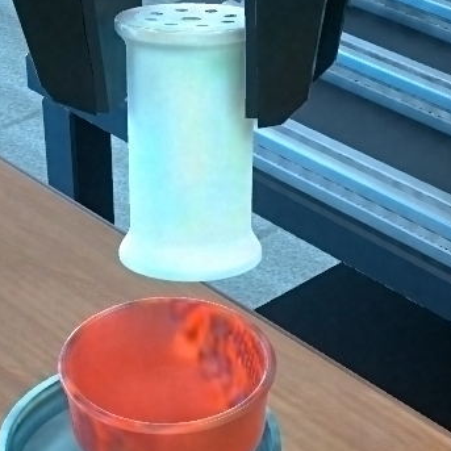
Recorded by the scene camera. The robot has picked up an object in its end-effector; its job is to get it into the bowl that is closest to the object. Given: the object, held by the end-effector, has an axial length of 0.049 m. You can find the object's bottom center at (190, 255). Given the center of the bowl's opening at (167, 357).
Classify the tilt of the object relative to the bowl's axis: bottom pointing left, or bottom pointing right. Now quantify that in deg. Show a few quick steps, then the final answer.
Bottom at (190, 255)
30 mm back along its center line: (190, 113)
If it were straight, that would be at (190, 125)
The difference has a component of 1.0 px right
At about 5.13 px/mm, that's 1.0 / 5.13 = 0.2 mm
Its top leans asin(0.2 / 30) = 0° that way
So: 0 degrees
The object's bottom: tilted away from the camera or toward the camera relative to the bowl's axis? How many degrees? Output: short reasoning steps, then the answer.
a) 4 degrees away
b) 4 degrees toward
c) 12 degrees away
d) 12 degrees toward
If it were straight, the object would be seen about 57° from end-on
It's seen about 69° from end-on
Its top leans 69 - 57 = 12° away from the camera, so its bottom points toward the camera
So: d
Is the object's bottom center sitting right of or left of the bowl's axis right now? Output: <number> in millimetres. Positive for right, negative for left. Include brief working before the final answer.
Bottom at (190, 255), bowl at (167, 357)
Gap along the axis ≈ 25.2 mm
Pushed straight in, it lands at (191, 352)
Its miss has a component of 23.4 px right
Scale that way ≈ 4.63 px/mm
Offset = 23.4 / 4.63 = 5.1 mm
So: 5.1
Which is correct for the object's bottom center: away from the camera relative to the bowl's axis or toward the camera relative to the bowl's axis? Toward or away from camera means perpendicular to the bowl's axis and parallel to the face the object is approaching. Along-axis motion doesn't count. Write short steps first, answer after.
Bottom at (190, 255), bowl at (167, 357)
Gap along the axis ≈ 25.2 mm
Pushed straight in, it lands at (191, 352)
Its miss has a component of 4.6 px away from the camera
Scale that way ≈ 2.82 px/mm
Offset = 4.6 / 2.82 = 1.6 mm
So: away
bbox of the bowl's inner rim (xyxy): [69, 301, 266, 421]
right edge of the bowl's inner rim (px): (266, 356)
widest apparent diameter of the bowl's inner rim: 197 px
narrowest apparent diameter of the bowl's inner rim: 120 px
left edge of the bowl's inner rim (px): (68, 358)
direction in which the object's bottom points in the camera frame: [-0.01, 0.92, 0.39]
